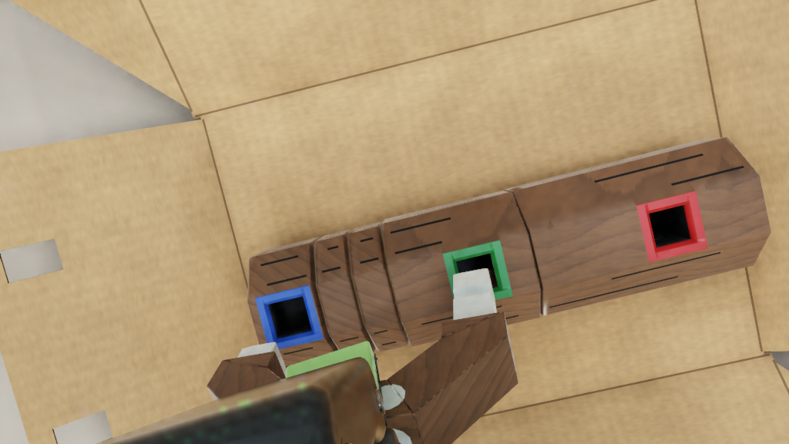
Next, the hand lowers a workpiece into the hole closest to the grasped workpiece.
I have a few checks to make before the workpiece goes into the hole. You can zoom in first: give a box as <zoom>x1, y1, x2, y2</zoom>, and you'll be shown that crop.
<zoom>400, 220, 570, 390</zoom>
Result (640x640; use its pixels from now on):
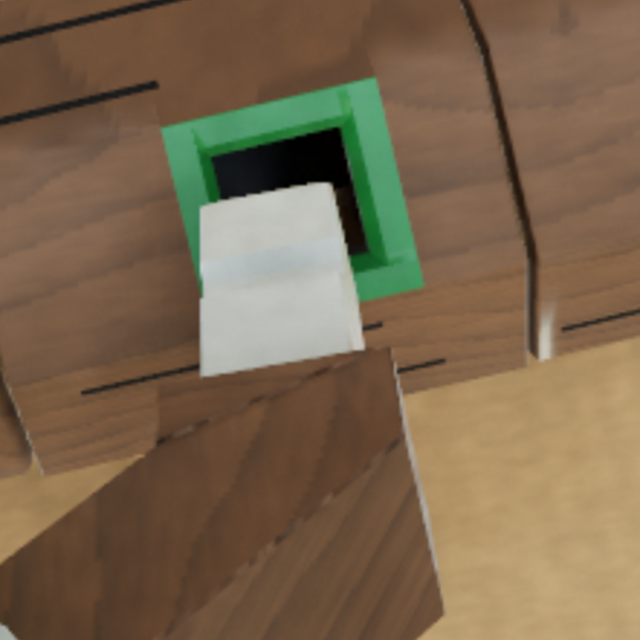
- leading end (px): [277, 232]
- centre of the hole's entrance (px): [292, 207]
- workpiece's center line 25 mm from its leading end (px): [288, 384]
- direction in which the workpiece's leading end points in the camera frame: [0.10, -0.39, 0.91]
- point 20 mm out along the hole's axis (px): [318, 251]
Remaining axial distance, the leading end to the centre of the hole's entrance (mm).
Hard to tell when looking along the axis: probably 0 to 15 mm. A side view would settle it.
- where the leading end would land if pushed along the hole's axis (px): [268, 215]
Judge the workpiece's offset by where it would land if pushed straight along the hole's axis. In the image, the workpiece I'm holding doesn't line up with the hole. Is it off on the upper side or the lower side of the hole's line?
lower
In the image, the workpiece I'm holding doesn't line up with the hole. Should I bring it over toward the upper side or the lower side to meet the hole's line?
upper
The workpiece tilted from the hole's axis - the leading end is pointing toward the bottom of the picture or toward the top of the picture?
up
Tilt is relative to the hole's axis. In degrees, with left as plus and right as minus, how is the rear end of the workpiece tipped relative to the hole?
+3°
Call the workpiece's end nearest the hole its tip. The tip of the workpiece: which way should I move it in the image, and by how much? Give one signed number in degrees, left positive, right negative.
3°
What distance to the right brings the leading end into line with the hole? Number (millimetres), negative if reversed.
2.3
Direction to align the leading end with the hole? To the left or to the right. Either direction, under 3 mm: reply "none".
none
